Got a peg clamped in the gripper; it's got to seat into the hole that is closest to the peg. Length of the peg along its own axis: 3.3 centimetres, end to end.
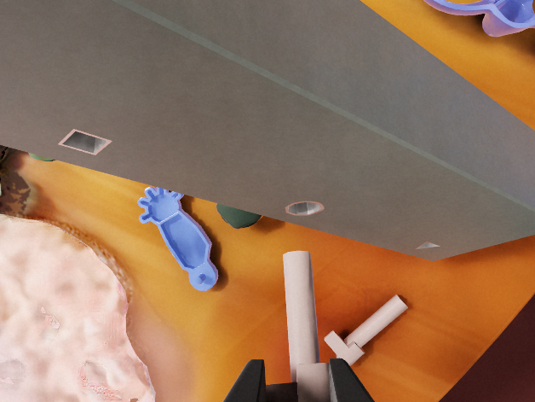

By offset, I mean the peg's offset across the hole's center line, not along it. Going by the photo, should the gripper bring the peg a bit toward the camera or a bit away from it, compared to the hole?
A bit away from the camera, 4 mm.

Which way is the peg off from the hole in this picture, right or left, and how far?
Left, 2 mm

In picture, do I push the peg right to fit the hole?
Yes

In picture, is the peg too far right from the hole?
No
